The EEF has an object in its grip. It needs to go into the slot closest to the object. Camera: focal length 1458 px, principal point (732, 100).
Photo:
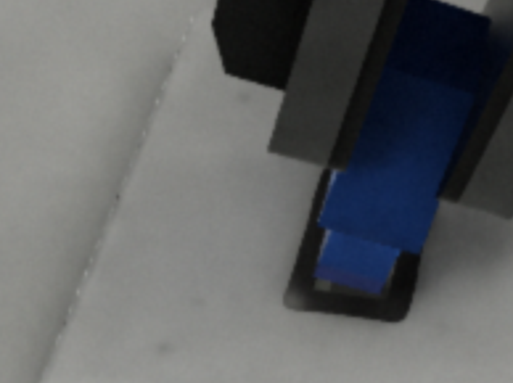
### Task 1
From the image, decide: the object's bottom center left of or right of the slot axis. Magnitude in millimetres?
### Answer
0.4 mm left
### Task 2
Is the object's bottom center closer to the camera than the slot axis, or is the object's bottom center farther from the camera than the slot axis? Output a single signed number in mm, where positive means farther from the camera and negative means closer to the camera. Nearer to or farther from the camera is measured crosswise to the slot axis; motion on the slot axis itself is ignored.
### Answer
-2.0
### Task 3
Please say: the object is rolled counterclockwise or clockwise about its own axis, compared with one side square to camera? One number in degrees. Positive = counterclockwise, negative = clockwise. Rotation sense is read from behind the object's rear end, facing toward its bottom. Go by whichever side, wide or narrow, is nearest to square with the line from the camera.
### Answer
7
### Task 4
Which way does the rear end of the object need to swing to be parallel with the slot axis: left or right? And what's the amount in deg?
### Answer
13° left
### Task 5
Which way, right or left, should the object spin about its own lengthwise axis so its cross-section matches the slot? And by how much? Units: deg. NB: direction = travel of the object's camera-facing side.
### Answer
1° left
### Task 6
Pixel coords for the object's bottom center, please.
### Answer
(365, 209)
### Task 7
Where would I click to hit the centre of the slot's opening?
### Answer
(370, 216)
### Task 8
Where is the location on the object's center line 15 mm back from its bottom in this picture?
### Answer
(404, 118)
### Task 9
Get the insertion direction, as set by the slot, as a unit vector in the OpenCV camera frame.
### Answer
[-0.19, 0.64, 0.75]
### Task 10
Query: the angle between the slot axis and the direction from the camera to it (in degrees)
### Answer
35
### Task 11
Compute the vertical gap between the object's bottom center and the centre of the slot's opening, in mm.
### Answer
3.9
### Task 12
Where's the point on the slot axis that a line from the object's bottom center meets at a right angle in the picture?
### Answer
(370, 193)
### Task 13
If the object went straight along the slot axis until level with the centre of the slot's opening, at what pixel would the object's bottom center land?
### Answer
(365, 232)
